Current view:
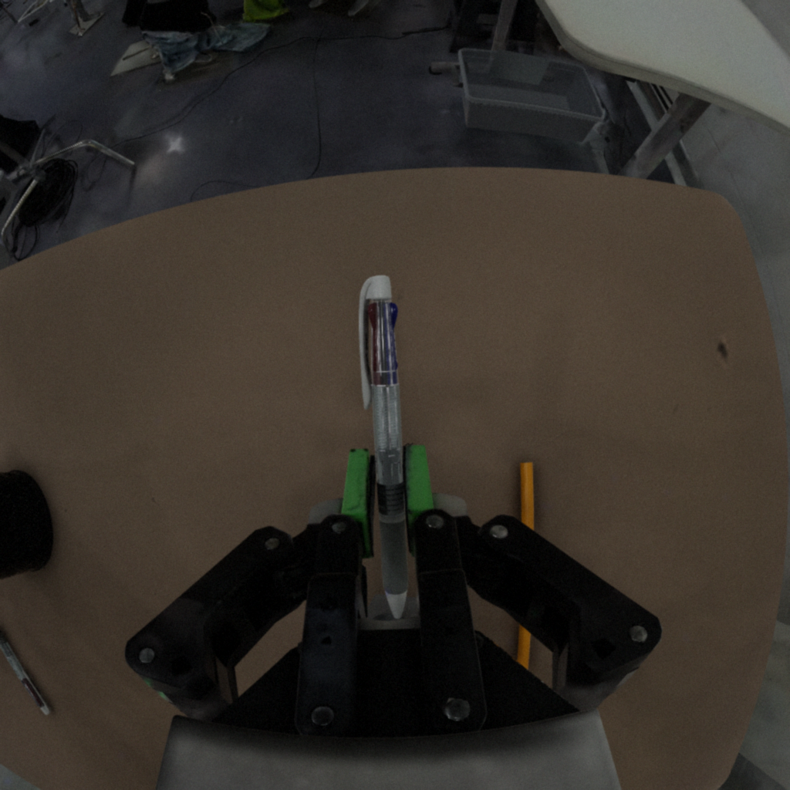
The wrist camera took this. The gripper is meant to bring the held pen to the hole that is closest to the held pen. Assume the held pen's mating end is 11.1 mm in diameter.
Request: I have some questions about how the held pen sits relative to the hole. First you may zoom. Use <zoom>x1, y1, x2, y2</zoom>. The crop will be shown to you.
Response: <zoom>340, 530, 460, 650</zoom>
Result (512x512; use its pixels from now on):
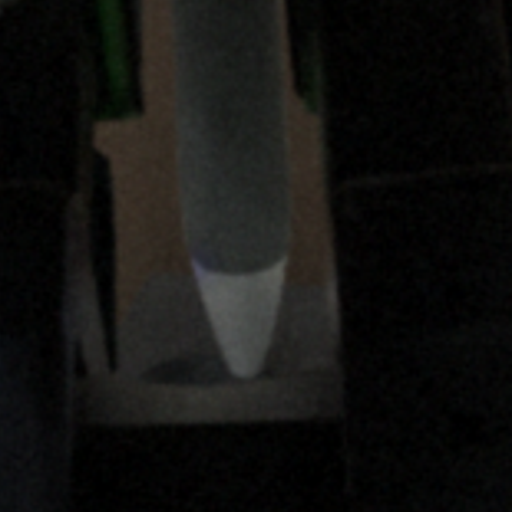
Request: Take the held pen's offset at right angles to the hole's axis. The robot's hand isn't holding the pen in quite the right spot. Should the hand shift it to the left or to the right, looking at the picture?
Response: It should shift it to the left.
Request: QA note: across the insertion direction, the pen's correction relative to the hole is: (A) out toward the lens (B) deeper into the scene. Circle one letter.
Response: A
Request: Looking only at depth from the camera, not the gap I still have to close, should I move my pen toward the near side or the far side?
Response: Toward the near side.
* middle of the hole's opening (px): (202, 397)
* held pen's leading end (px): (245, 368)
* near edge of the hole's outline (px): (204, 444)
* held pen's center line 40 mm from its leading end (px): (227, 44)
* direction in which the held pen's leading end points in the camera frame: [0.05, 0.99, 0.12]
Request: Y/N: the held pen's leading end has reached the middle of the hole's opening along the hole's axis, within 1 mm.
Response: yes
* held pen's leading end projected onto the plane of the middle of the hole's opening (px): (245, 371)
